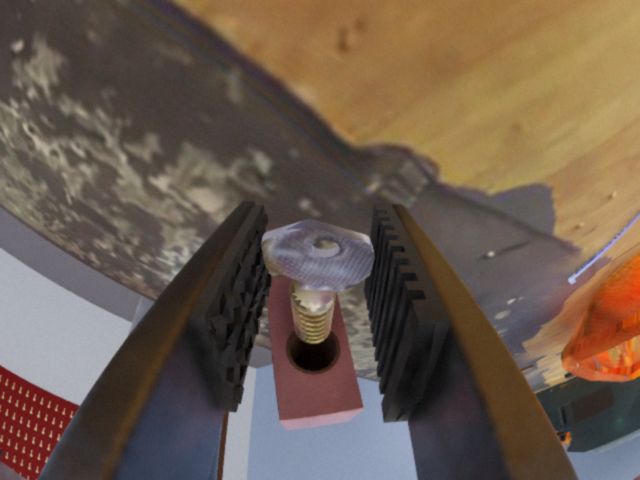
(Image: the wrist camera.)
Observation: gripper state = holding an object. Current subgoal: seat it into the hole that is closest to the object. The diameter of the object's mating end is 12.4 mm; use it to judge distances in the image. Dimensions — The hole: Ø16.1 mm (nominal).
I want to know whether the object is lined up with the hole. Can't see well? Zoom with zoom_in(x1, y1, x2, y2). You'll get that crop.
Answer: zoom_in(230, 220, 400, 390)
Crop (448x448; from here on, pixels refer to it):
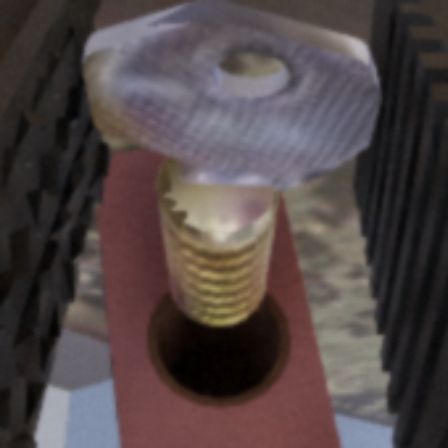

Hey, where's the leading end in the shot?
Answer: x=217, y=285

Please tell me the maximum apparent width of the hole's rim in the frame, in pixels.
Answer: 124 px

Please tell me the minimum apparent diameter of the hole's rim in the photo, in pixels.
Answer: 115 px

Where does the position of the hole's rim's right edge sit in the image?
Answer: x=282, y=341

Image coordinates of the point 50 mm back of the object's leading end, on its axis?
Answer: x=219, y=44

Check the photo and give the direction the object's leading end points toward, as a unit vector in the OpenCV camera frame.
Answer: [-0.02, 0.61, 0.79]

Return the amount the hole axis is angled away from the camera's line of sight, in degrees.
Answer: 20°

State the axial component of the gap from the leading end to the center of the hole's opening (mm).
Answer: 2.7 mm

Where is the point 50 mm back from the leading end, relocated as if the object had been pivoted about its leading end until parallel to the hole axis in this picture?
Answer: x=233, y=15

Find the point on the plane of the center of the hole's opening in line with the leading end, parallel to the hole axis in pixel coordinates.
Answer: x=217, y=293

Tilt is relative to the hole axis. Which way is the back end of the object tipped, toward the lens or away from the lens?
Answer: Toward the lens

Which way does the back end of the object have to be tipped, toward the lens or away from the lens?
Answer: Away from the lens

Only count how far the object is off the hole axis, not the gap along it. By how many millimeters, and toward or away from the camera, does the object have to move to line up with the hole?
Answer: 6.4 mm toward the camera.

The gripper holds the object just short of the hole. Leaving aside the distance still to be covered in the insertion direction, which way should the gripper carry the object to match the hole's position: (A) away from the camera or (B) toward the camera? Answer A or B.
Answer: B
